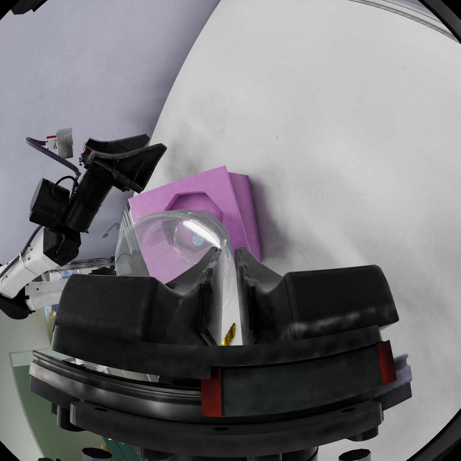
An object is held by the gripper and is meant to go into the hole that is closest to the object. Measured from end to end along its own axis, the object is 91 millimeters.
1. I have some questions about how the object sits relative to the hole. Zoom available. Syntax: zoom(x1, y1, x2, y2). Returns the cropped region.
zoom(140, 190, 300, 350)
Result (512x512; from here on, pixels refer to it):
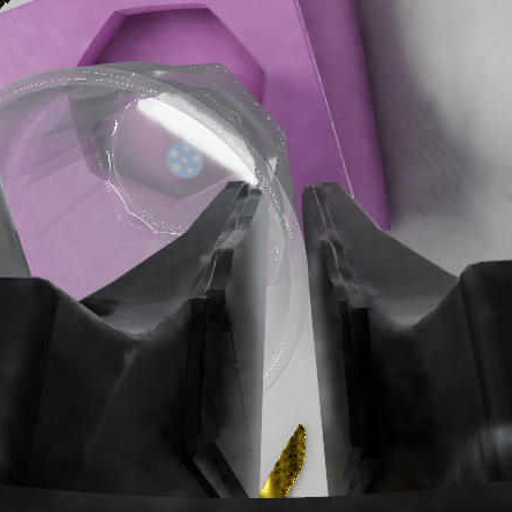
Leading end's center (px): (185, 158)
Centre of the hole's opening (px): (163, 102)
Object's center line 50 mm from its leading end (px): (146, 211)
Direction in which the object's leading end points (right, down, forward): [0.06, -0.23, 0.97]
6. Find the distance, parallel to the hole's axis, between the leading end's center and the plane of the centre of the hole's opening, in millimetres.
Can't tell exactly when looking along the axis: roughly 0 to 23 mm. A look from the side would settle it.
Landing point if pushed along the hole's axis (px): (189, 156)
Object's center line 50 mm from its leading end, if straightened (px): (144, 181)
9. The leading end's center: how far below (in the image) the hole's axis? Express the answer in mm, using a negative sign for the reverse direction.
17.7
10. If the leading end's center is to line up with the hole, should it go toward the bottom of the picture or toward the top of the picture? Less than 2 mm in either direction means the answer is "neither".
Up
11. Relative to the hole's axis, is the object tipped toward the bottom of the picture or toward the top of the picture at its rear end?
Down
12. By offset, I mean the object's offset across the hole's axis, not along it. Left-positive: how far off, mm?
-8.7 mm
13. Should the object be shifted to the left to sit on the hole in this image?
Yes
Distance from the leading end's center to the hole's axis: 19.7 mm
